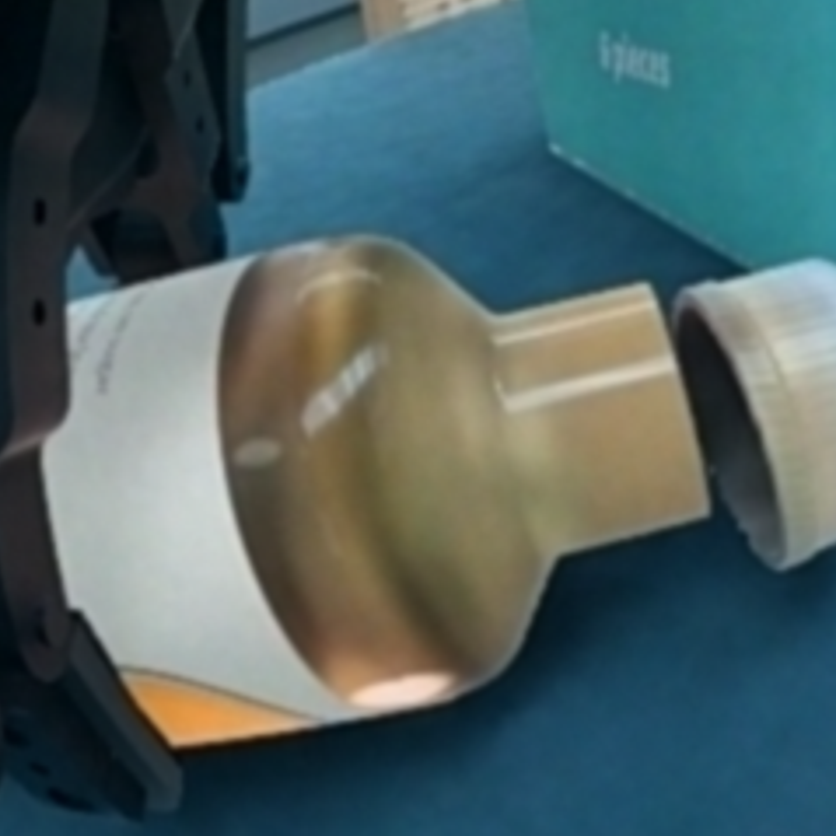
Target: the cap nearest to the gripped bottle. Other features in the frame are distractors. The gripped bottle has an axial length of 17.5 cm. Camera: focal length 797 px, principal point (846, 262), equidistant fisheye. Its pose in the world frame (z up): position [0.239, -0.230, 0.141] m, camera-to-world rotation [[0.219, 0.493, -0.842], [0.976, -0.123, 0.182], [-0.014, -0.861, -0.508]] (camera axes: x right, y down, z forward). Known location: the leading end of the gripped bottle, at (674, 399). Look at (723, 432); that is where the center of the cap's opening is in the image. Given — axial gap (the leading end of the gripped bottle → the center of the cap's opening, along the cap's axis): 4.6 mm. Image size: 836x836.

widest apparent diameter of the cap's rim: 266 px
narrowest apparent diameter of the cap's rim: 56 px
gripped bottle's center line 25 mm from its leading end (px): (505, 441)
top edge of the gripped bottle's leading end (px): (645, 285)
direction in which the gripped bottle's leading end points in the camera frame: [0.92, -0.22, 0.32]
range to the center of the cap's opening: 11.2 cm
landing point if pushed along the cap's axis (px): (704, 390)
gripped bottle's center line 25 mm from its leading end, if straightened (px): (507, 452)
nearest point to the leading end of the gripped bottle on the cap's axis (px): (693, 442)
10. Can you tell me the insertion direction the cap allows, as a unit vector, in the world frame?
[-0.28, 0.96, 0.00]
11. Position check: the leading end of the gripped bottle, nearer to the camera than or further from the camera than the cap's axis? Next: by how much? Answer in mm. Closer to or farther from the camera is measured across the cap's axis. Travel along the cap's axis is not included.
Unclear from this view: probably between 1 mm nearer and 9 mm further. A closer look or another angle would help.
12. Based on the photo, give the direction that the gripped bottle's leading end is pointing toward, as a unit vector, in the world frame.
[-0.18, 0.98, 0.01]
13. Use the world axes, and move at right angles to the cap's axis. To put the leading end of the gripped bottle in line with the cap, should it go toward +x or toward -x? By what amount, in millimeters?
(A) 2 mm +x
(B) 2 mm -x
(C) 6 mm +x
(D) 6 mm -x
C
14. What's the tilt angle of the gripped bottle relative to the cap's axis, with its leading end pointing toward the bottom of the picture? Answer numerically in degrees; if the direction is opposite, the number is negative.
4
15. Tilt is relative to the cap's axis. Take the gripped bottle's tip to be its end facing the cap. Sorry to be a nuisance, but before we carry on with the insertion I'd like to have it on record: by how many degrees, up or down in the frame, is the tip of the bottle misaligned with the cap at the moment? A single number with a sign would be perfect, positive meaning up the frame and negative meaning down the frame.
-4°
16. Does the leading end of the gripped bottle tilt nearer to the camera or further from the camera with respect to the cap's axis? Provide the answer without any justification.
nearer
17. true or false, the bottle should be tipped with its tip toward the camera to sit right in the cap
false
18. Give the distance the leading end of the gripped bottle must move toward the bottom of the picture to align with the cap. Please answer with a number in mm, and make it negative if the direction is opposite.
7
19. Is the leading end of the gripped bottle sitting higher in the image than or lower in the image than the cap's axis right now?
higher
